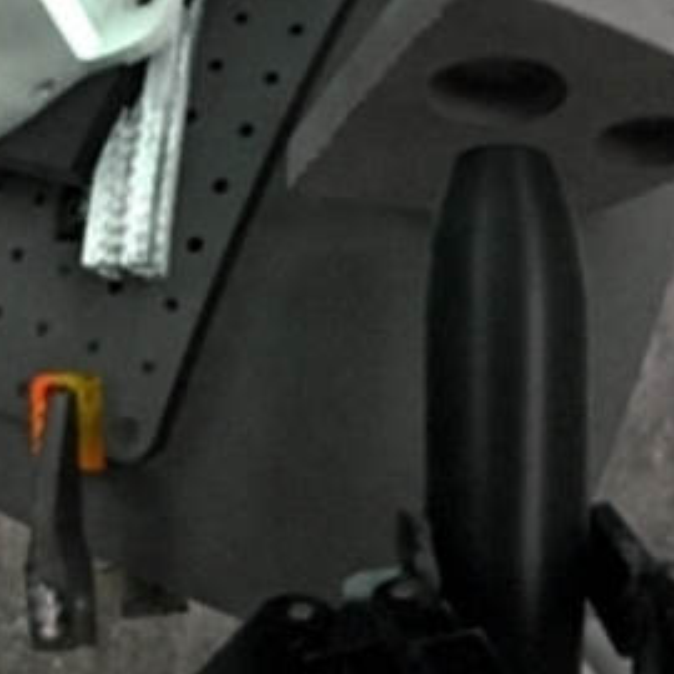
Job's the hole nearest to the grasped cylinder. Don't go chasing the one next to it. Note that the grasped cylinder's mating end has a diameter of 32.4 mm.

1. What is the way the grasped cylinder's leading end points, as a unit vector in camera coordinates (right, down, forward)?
[-0.01, -1.00, -0.09]
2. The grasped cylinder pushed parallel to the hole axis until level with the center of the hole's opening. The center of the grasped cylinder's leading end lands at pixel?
(498, 98)
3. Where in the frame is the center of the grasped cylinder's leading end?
(502, 157)
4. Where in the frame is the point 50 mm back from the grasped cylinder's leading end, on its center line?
(506, 360)
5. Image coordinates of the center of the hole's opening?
(496, 93)
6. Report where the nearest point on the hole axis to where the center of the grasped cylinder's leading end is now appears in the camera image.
(499, 153)
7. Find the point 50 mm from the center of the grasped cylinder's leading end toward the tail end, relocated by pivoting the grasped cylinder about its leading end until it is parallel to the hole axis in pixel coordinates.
(509, 358)
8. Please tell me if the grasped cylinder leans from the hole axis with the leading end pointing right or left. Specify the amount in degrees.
right, 1°
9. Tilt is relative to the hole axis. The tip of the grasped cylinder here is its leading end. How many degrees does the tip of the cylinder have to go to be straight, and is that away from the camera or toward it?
4°, away from the camera
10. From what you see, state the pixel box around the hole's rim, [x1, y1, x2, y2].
[423, 56, 568, 125]
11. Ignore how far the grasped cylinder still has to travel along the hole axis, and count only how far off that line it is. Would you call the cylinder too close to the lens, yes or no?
No
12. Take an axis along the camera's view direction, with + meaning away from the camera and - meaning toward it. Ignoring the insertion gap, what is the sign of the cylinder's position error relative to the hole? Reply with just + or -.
+
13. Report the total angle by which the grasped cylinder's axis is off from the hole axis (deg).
4°
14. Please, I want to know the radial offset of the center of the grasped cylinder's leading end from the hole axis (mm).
3 mm
